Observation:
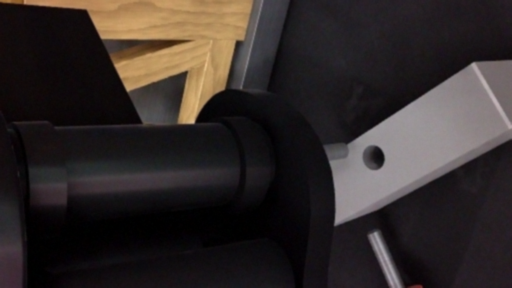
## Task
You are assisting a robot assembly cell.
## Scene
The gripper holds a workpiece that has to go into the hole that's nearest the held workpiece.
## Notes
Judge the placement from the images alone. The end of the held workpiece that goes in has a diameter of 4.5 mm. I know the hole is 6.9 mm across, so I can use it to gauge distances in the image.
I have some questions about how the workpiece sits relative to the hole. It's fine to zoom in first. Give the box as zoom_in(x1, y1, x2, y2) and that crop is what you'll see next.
zoom_in(290, 110, 410, 230)
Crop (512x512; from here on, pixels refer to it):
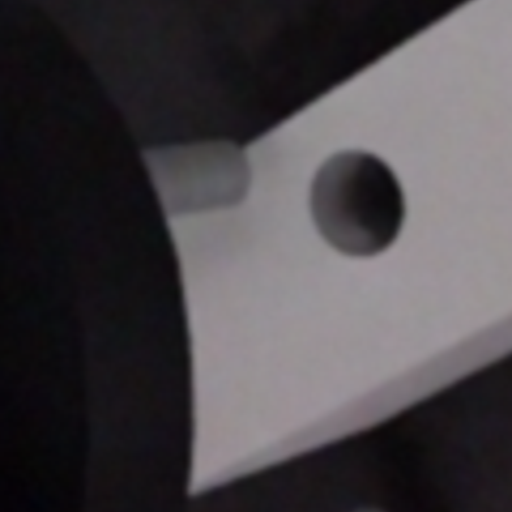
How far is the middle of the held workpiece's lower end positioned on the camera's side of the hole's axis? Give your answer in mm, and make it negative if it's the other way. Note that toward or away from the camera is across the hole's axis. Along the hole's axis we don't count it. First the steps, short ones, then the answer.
Leading end at (234, 172), hole at (356, 203)
Gap along the axis ≈ 2.0 mm
Pushed straight in, it lands at (250, 169)
Its miss has a component of 93.5 px further from the camera
Scale that way ≈ 13.1 px/mm
Offset = 93.5 / 13.1 = 7.1 mm
So: -7.1
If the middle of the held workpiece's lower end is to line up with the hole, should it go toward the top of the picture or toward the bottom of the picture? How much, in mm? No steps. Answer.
down, 3.8 mm
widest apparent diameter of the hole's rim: 109 px
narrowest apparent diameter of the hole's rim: 93 px
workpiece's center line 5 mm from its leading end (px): (181, 180)
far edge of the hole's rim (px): (311, 214)
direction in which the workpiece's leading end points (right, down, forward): [0.76, -0.09, 0.64]
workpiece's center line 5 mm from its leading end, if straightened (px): (190, 182)
